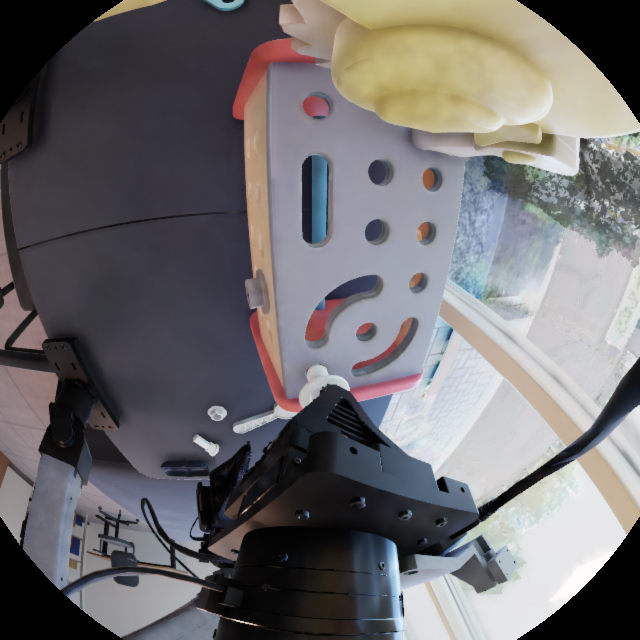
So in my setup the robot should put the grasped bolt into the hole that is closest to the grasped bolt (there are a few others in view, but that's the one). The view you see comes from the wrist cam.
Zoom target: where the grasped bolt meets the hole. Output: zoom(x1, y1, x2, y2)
zoom(260, 310, 360, 410)
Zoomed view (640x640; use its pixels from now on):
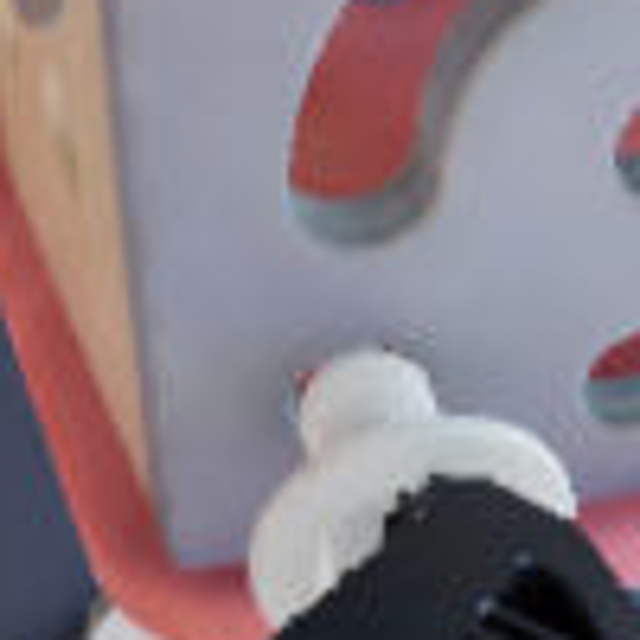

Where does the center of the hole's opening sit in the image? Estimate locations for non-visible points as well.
(358, 399)

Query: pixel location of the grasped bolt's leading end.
(358, 391)

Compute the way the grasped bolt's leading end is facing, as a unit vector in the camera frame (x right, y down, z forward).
[-0.24, -0.51, 0.83]

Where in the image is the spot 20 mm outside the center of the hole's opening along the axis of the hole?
(403, 525)

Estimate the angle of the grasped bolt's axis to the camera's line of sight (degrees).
44.3

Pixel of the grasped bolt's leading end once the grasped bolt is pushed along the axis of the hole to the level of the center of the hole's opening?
(357, 388)

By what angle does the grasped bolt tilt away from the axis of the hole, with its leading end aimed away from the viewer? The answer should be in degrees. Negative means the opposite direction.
0.8

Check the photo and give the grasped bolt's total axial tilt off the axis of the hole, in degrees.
0.8
